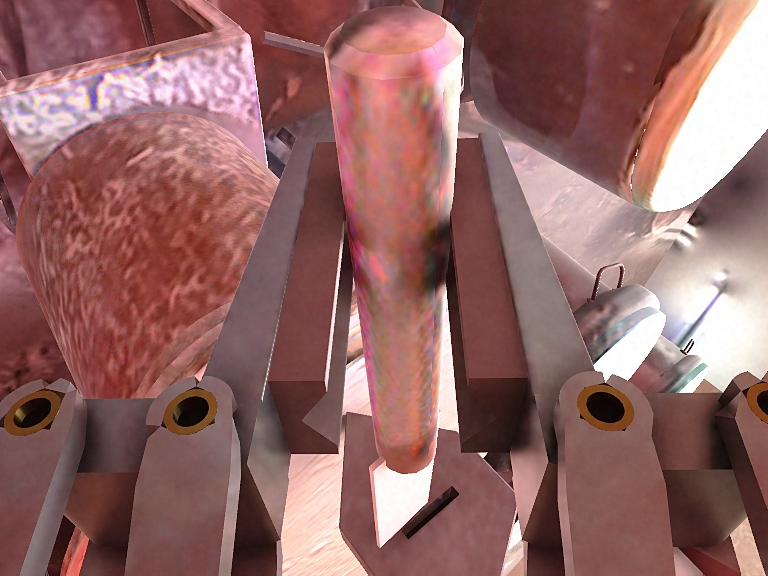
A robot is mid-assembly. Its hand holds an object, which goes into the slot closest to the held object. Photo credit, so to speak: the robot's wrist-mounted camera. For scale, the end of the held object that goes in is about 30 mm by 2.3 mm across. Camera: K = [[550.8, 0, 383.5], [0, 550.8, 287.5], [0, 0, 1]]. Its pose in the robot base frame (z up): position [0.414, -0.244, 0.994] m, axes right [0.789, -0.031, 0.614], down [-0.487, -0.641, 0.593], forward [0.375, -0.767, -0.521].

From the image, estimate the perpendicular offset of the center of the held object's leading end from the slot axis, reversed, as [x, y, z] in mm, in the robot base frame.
[16.3, 0.0, 1.2]

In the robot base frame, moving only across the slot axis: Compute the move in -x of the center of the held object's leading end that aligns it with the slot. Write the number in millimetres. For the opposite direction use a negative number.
-16.3

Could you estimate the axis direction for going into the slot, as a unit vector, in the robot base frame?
[0.00, -1.00, 0.00]

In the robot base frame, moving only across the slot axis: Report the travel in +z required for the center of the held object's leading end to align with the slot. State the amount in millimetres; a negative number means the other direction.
1.2

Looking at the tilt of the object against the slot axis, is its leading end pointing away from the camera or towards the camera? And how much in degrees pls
Away, 1°

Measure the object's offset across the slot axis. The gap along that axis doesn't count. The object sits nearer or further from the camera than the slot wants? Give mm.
Nearer, 10.2 mm.

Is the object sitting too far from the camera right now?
No

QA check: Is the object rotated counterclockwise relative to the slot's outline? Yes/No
Yes

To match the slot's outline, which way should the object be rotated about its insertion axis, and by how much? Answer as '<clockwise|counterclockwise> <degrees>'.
clockwise 3

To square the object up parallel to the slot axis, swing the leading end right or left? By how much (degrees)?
0°
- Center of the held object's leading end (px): (403, 522)
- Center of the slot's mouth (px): (430, 511)
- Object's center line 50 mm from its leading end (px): (402, 483)
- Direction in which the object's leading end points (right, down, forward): [0.03, 0.63, 0.78]
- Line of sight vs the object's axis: 16°
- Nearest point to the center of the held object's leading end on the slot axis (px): (431, 502)
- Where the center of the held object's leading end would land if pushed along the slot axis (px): (403, 531)
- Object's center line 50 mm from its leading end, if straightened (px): (402, 481)
